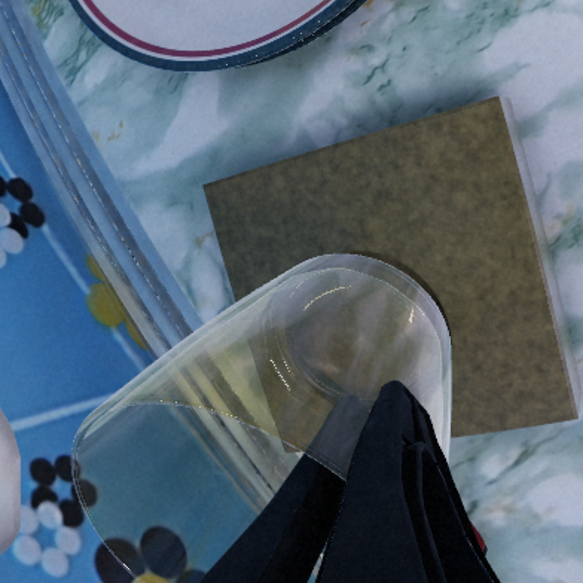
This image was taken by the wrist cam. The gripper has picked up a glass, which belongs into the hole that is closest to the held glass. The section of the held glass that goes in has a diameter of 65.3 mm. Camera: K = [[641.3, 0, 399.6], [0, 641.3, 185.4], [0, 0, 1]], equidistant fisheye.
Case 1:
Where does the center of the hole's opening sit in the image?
[364, 337]

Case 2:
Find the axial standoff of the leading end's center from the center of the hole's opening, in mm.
31.2 mm

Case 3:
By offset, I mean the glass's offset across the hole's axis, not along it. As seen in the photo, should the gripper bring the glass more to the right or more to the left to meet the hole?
It should bring it more to the left.

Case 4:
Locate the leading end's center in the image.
[356, 338]

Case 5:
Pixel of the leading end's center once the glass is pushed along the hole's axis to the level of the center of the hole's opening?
[388, 310]

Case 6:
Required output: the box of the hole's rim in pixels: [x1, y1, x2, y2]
[285, 250, 451, 417]

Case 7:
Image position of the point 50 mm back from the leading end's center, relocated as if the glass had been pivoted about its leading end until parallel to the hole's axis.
[284, 401]

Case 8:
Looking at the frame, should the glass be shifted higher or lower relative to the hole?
Lower

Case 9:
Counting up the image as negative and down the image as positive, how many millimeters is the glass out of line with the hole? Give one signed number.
-11.6 mm

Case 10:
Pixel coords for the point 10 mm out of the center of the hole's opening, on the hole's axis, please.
[354, 346]

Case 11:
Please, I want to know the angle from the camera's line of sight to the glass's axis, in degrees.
36 degrees

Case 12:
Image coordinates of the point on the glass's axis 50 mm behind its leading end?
[302, 436]

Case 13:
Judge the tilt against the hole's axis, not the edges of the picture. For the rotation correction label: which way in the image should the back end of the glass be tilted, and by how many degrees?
Left, 4°

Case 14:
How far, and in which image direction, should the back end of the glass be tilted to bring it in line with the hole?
4° to the left

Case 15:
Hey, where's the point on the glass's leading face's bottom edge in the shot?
[363, 413]

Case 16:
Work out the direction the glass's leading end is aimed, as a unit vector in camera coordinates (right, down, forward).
[0.22, -0.30, 0.93]

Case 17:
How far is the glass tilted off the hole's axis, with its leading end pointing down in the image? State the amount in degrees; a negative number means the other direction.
-11

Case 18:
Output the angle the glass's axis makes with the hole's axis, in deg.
12 degrees
